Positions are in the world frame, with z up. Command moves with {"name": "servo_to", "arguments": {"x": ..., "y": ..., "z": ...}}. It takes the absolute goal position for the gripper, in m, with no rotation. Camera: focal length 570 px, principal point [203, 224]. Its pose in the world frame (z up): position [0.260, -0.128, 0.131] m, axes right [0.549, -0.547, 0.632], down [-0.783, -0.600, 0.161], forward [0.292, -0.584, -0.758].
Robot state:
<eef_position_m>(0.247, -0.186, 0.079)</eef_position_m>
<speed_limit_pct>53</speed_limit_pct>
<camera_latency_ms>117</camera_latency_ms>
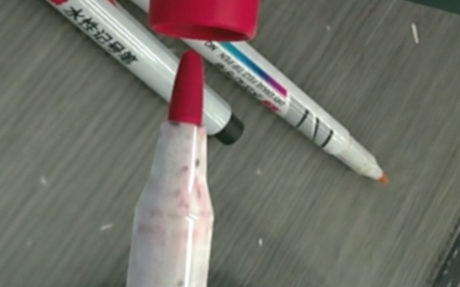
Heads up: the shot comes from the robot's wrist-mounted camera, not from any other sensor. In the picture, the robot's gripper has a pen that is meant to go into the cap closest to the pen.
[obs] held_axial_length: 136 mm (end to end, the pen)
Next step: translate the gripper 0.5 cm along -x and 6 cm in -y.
{"name": "servo_to", "arguments": {"x": 0.242, "y": -0.246, "z": 0.079}}
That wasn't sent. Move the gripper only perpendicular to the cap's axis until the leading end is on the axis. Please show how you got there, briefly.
Now at (0.247, -0.186, 0.079)
Move by (0.001, -0.001, -0.001)
x: 0.247 + 0.001 = 0.248
y: -0.186 - 0.001 = -0.187
z: 0.079 - 0.001 = 0.078
Answer: {"name": "servo_to", "arguments": {"x": 0.248, "y": -0.187, "z": 0.078}}
